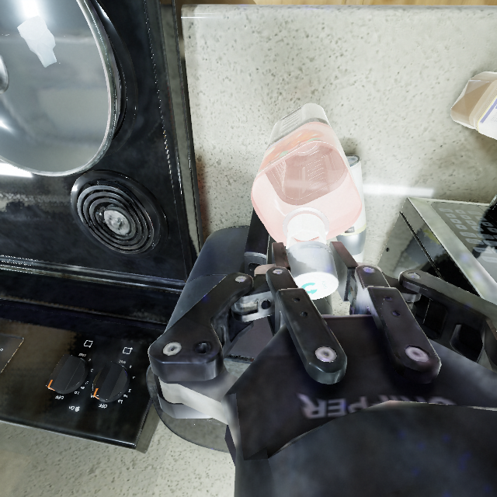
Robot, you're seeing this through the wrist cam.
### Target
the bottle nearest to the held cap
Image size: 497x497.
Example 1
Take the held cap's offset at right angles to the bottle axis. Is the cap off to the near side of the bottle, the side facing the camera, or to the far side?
far
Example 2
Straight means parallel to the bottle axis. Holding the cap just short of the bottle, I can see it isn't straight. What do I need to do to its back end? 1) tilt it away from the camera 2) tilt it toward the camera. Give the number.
2
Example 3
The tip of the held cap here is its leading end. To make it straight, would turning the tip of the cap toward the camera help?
No
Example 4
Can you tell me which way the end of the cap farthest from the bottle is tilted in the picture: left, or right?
Right
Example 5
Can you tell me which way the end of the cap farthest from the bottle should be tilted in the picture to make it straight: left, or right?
Left
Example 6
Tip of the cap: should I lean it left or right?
Right.
